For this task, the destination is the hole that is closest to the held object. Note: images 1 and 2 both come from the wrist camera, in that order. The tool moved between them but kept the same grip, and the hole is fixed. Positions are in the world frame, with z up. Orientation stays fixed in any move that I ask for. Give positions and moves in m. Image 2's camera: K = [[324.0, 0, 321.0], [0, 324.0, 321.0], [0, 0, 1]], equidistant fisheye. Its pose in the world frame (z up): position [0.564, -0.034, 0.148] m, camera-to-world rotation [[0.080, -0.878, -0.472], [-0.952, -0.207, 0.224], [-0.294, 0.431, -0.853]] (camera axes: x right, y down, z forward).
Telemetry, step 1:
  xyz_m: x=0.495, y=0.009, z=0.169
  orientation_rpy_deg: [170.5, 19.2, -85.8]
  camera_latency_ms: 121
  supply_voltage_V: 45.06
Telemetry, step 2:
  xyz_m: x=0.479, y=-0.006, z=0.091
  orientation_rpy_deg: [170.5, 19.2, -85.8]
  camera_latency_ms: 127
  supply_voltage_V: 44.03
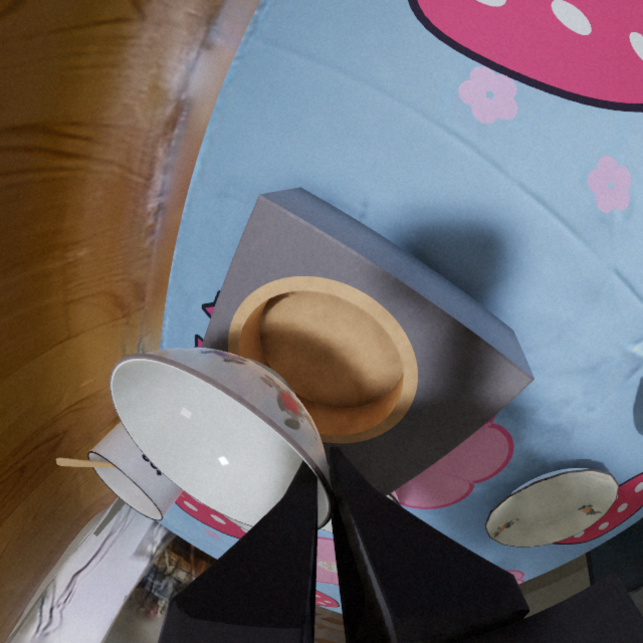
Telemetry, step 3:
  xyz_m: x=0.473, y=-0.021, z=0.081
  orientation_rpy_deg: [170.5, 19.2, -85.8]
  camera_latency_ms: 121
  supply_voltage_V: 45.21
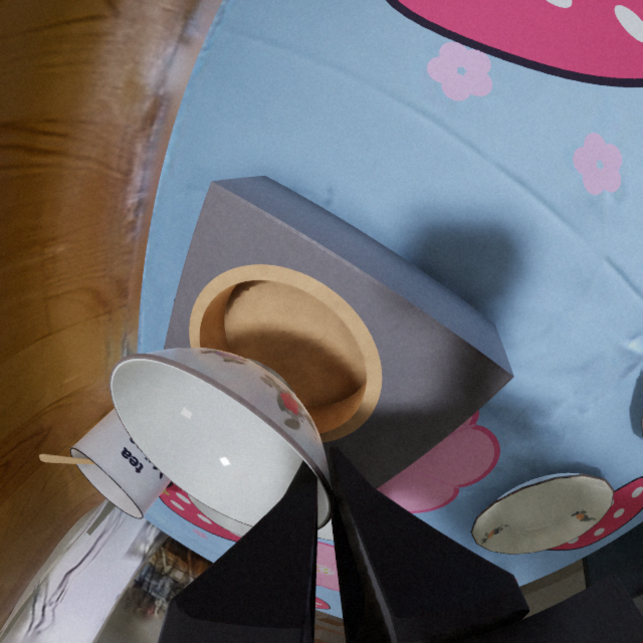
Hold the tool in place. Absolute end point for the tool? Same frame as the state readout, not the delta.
x=0.473, y=-0.021, z=0.081
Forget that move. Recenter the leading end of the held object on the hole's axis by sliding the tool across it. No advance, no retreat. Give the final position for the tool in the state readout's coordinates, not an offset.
x=0.480, y=-0.024, z=0.081
